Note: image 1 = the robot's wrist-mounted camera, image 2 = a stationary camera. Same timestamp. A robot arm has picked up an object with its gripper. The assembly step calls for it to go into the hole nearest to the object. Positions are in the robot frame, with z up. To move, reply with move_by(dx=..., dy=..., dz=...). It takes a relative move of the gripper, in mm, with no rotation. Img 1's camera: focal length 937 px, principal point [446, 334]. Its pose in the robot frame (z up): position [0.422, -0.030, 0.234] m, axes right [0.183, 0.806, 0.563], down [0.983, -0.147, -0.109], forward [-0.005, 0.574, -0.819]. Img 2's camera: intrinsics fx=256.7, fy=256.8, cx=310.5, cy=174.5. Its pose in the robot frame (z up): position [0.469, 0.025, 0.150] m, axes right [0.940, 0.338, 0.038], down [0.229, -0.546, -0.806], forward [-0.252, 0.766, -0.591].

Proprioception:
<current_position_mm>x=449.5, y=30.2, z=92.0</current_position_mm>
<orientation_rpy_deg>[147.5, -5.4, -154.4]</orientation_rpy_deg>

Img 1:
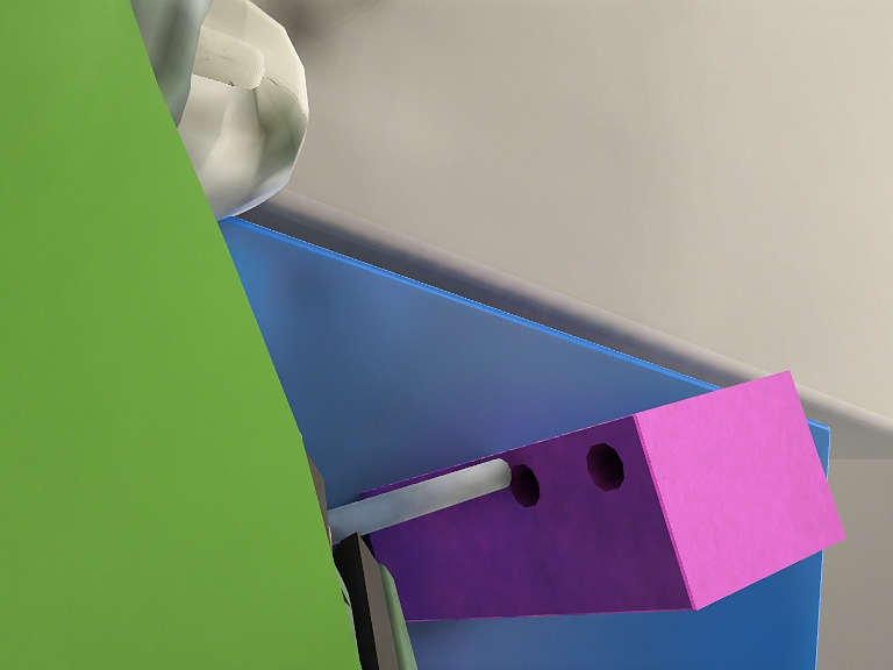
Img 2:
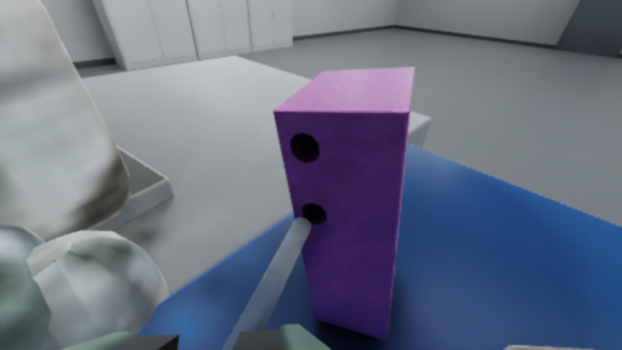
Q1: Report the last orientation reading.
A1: [147.5, -5.4, -154.4]

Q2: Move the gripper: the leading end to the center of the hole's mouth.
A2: move_by(dx=2.9, dy=1.2, dz=3.8)
